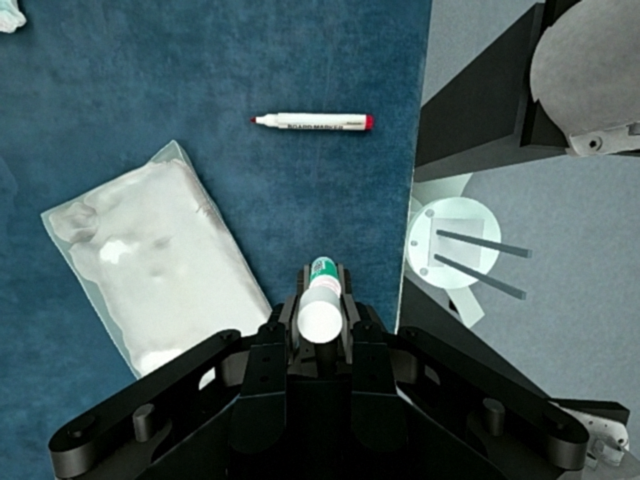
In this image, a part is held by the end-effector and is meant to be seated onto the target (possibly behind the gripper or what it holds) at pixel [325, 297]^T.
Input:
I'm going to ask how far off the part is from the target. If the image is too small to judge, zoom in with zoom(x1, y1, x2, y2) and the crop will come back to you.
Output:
zoom(260, 230, 360, 330)
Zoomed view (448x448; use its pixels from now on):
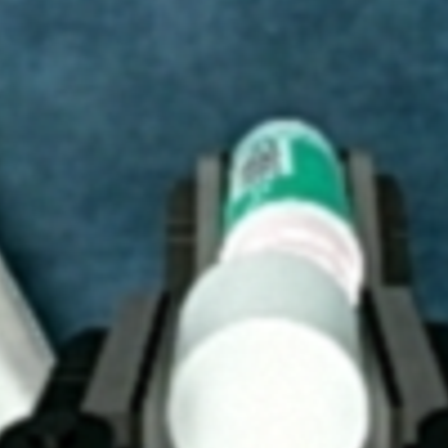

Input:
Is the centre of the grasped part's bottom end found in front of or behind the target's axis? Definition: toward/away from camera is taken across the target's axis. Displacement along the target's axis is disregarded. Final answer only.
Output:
In front

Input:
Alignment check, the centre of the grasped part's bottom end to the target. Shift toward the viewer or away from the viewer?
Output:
Away

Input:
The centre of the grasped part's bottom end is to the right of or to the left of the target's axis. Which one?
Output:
Left

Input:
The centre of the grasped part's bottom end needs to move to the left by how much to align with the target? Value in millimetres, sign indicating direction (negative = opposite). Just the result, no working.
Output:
-4.1
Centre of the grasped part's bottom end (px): (268, 334)
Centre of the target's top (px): (293, 302)
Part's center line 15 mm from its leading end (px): (268, 382)
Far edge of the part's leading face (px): (274, 418)
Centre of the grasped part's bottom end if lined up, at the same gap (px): (299, 364)
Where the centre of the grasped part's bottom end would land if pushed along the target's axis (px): (266, 276)
